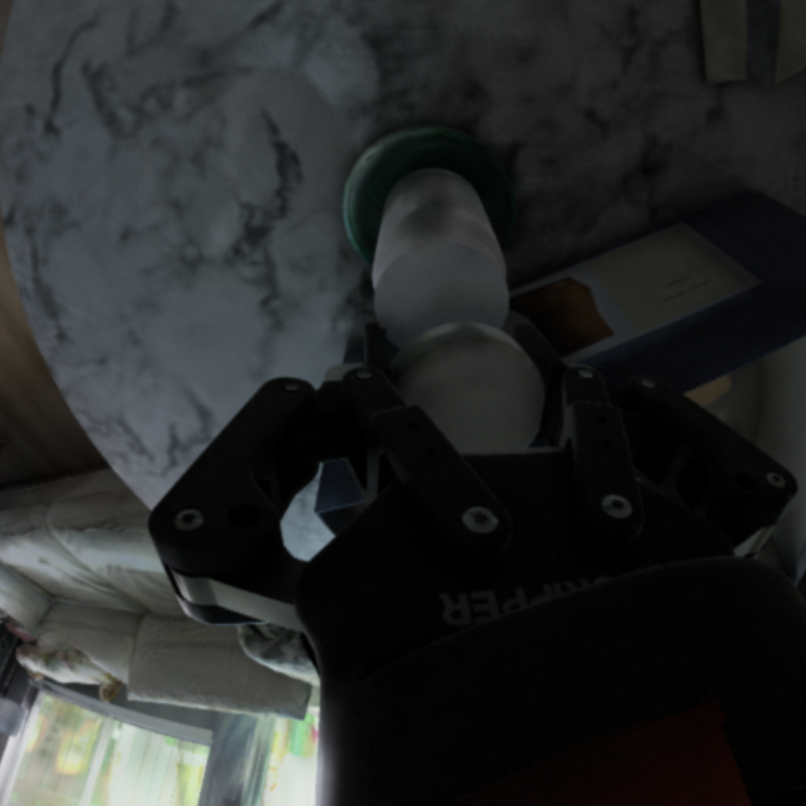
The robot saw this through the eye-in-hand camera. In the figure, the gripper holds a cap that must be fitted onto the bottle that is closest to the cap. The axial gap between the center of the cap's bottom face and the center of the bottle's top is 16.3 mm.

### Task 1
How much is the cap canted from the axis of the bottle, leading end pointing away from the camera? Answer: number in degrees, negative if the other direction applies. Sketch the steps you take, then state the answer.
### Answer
If it were straight, the cap would be seen about 41° from end-on
It's seen about 30° from end-on
Its tail end leans 41 - 30 = 11° nearer to the camera, so its leading end points further from the camera
Answer: 11
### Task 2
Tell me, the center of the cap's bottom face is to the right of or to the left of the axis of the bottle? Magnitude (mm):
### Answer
right, 2.8 mm
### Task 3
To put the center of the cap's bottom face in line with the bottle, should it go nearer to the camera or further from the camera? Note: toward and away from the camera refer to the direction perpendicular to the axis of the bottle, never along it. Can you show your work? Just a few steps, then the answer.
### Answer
Leading end at (459, 395), bottle at (442, 306)
Gap along the axis ≈ 16.3 mm
Pushed straight on, it lands at (456, 364)
Its miss has a component of 59.6 px further from the camera
Scale that way ≈ 2.51 px/mm
Offset = 59.6 / 2.51 = 23.7 mm
Answer: nearer
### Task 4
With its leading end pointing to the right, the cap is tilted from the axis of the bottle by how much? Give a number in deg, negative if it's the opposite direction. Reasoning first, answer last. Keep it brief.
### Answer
Leading end at (459, 395)
10 mm back along its center line: (465, 410)
If it were straight, that would be at (461, 416)
The difference has a component of 4.8 px to the right
At about 3.31 px/mm, that's 4.8 / 3.31 = 1.5 mm
Its tail end leans asin(1.5 / 10) = 9° that way, so its leading end points to the left
Answer: -9
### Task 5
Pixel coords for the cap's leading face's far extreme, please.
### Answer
(465, 457)
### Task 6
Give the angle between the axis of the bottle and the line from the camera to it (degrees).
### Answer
30°
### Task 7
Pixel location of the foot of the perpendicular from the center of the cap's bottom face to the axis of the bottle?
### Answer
(444, 334)
